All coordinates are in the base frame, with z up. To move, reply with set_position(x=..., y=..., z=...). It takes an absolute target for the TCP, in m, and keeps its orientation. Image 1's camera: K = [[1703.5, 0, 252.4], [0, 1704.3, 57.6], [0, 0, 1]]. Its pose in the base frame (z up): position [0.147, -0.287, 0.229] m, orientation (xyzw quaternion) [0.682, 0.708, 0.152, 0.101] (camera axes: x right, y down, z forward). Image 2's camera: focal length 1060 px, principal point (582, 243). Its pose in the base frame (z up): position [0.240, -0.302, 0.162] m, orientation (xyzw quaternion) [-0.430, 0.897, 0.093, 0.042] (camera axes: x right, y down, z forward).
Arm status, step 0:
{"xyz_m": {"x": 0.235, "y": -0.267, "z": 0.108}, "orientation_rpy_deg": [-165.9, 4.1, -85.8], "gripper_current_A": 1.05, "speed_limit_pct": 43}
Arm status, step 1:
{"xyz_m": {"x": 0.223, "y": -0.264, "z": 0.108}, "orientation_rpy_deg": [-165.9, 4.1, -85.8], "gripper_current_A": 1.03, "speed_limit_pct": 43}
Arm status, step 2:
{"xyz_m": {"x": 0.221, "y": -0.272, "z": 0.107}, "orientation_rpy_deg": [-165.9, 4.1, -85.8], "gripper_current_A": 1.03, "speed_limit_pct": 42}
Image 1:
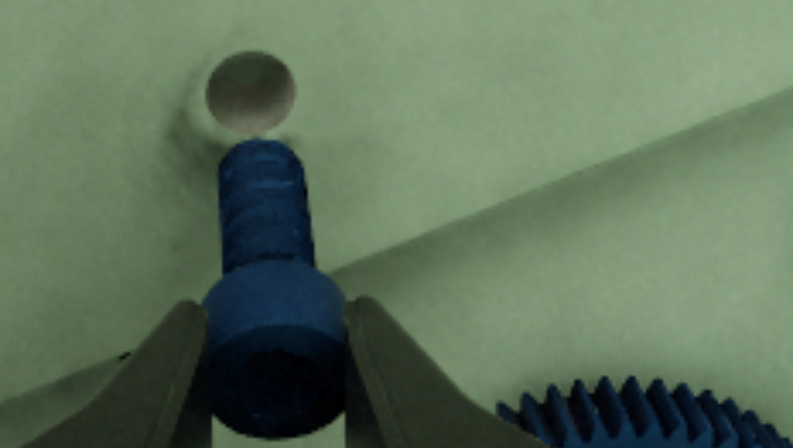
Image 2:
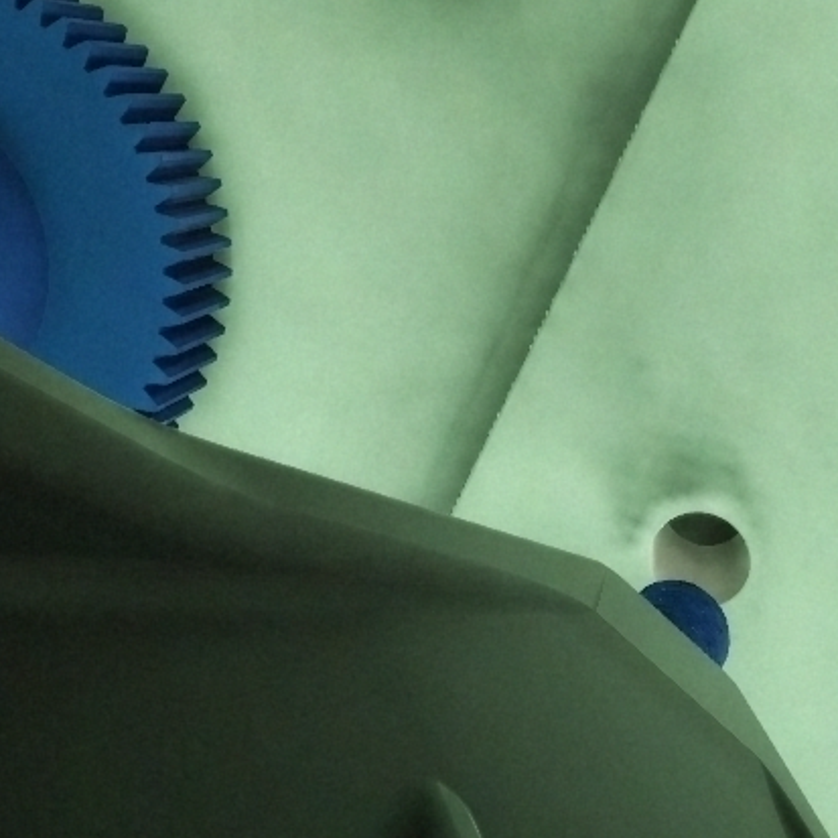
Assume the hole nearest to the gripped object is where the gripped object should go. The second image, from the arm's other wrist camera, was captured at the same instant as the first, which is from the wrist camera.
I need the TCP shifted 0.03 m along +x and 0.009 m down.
set_position(x=0.251, y=-0.272, z=0.098)
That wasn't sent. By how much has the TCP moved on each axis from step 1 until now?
{"x": -0.002, "y": -0.008, "z": -0.001}
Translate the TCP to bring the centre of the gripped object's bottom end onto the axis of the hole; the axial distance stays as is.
set_position(x=0.219, y=-0.272, z=0.107)
